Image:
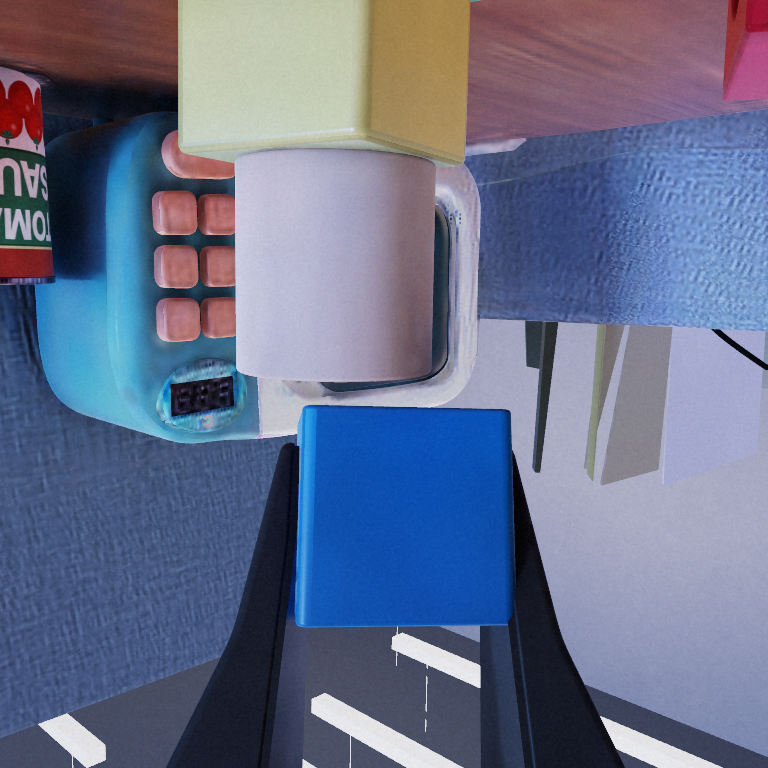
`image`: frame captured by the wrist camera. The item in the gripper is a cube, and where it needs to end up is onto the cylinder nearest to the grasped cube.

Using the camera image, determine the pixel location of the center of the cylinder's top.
(334, 370)
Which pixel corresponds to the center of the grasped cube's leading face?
(395, 417)
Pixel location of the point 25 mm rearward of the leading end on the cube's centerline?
(394, 585)
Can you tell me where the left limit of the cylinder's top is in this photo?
(236, 369)
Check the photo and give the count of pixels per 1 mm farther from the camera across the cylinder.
0.8
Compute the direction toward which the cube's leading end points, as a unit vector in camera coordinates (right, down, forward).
[0.01, -0.99, 0.14]
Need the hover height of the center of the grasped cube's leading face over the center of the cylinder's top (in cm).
0.7 cm
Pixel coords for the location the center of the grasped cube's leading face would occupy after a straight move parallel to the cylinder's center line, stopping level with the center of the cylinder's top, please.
(396, 369)
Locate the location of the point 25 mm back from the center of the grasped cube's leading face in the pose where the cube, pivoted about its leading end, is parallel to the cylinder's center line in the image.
(392, 575)
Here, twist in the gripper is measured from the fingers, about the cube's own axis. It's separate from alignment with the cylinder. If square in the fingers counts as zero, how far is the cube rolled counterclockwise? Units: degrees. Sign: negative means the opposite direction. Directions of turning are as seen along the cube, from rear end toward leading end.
-6.9
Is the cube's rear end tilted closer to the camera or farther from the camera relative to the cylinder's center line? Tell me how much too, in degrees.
closer, 15.3°
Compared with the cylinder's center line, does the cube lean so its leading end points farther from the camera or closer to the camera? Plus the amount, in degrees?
farther, 15.3°
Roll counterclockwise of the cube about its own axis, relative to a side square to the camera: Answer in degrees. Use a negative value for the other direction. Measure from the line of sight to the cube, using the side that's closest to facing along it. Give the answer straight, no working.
-7.8
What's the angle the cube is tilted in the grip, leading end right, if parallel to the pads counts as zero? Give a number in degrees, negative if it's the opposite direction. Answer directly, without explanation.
0.0
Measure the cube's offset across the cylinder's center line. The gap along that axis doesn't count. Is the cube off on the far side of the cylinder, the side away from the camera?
Yes
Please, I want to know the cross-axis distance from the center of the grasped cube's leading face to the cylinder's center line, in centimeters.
1.0 cm
